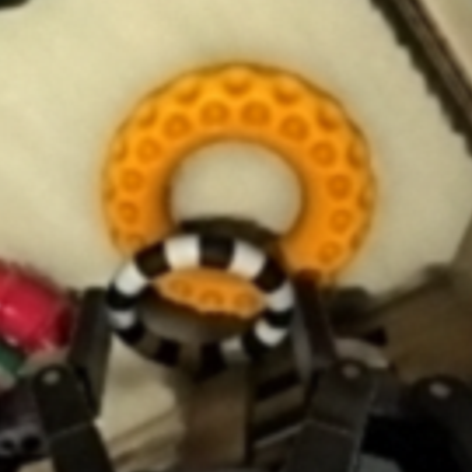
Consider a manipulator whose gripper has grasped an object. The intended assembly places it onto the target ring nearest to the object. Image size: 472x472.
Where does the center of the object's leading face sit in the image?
(198, 297)
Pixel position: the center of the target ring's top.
(231, 218)
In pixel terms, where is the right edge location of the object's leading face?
(287, 301)
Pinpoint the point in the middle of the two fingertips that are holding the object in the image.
(199, 299)
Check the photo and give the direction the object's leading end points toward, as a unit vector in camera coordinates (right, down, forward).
[0.04, -0.70, 0.72]
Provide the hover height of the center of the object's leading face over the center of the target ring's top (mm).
8.1 mm
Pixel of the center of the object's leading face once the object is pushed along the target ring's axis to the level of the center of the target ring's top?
(200, 283)
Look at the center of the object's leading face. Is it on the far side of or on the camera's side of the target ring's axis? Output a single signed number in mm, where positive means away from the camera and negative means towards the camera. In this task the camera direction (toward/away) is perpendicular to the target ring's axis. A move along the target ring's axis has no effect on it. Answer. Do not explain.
26.3
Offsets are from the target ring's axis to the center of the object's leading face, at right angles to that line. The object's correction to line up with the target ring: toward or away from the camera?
Toward
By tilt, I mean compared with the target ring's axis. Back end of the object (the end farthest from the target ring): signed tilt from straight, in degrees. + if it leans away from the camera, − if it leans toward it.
11°
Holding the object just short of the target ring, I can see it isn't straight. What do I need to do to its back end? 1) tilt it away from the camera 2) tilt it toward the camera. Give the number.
2
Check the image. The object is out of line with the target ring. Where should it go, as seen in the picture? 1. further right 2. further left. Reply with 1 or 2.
1
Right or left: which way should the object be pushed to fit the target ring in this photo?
It should be pushed to the right.
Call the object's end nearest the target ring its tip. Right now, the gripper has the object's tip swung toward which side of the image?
Left
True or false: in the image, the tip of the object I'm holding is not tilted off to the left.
False
